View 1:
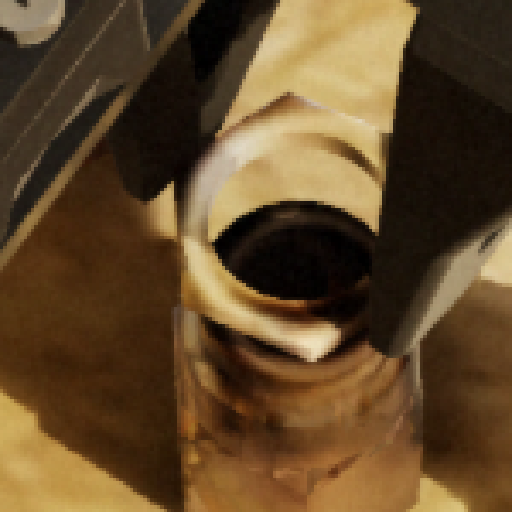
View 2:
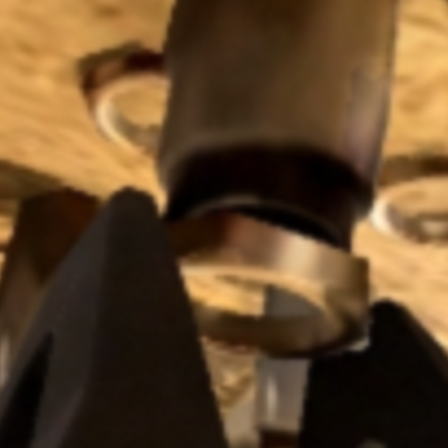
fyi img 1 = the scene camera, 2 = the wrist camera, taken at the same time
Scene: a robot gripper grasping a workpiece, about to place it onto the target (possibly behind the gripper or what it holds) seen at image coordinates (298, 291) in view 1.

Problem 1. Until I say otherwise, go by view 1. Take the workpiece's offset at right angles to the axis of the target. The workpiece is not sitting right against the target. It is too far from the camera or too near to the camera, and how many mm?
Too far from the camera, by 3.8 mm.
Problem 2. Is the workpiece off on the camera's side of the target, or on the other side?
the other side
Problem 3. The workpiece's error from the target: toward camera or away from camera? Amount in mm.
Away from camera, 3.8 mm.
